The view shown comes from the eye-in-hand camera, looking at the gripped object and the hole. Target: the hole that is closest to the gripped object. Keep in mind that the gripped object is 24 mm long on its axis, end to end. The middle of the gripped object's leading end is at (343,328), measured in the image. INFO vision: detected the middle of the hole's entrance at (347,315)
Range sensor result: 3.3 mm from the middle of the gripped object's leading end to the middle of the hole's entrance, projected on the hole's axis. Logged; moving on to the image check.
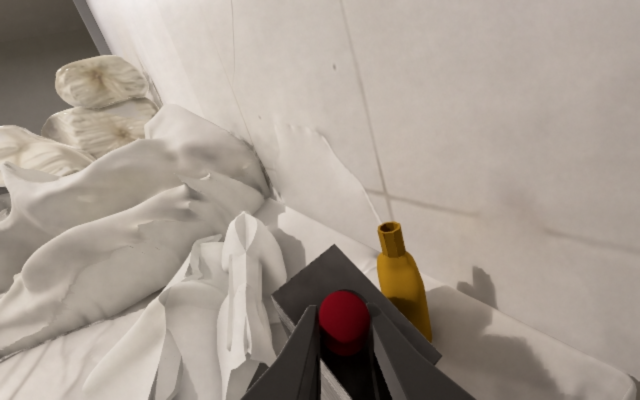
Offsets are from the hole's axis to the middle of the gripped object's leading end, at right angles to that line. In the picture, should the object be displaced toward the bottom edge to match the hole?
No

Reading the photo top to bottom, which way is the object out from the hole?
Toward the bottom

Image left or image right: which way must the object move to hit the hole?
Image right

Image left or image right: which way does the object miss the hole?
Image left

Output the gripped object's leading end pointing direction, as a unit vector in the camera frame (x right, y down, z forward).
[-0.03, 0.52, 0.85]

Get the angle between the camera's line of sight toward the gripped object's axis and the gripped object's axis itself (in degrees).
10 degrees

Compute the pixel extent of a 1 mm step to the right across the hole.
2.6

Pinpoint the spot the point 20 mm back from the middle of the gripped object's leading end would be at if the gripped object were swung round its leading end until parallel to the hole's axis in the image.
(349,316)

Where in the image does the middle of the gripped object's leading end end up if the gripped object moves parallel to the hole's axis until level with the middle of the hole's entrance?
(342,330)

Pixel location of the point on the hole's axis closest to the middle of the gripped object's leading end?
(348,313)
